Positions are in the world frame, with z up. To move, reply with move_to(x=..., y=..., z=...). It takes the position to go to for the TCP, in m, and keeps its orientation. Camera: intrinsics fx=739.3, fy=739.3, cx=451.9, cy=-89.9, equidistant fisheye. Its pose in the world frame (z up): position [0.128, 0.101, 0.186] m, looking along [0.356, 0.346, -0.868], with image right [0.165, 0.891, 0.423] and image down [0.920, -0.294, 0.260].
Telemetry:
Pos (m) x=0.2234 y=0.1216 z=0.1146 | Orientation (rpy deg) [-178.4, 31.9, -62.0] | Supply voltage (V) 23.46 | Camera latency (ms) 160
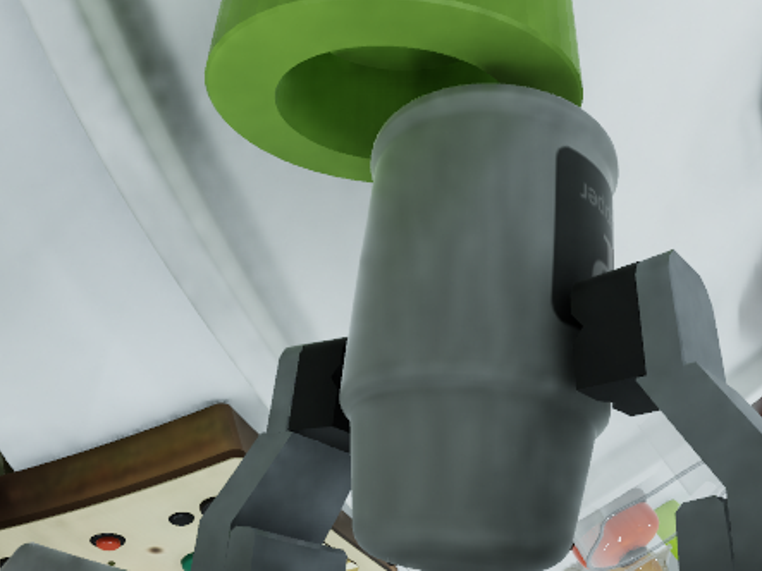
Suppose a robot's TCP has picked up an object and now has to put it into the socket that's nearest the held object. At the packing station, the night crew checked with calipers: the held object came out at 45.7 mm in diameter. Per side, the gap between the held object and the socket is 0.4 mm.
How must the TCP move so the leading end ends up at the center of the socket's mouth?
move_to(x=0.2158, y=0.1101, z=0.0954)
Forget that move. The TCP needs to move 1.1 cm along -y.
move_to(x=0.2234, y=0.1106, z=0.1146)
